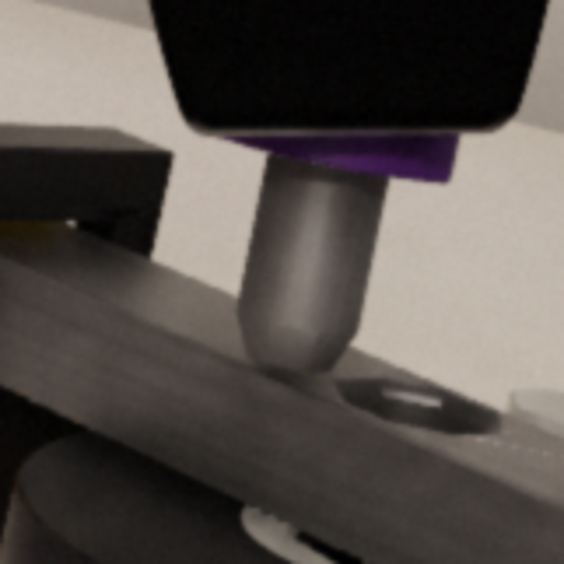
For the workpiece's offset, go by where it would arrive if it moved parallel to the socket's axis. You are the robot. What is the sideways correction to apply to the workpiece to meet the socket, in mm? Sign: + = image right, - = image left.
+8.9 mm
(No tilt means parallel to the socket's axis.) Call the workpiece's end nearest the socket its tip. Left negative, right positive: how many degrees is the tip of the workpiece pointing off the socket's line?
2°
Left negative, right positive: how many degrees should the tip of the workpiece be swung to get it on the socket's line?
-2°
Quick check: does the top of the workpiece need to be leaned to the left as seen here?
No.
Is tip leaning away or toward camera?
toward
